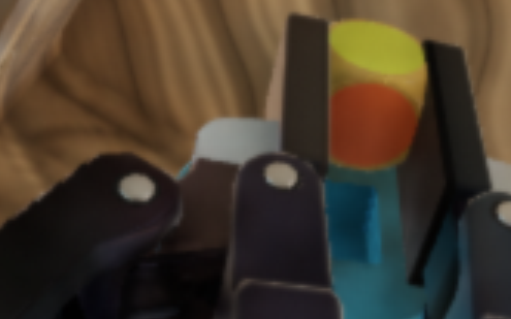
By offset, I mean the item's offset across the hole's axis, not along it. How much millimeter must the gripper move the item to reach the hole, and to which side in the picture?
2.5 mm to the left
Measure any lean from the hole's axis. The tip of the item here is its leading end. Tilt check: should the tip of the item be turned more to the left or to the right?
right
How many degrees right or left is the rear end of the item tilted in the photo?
3° right.
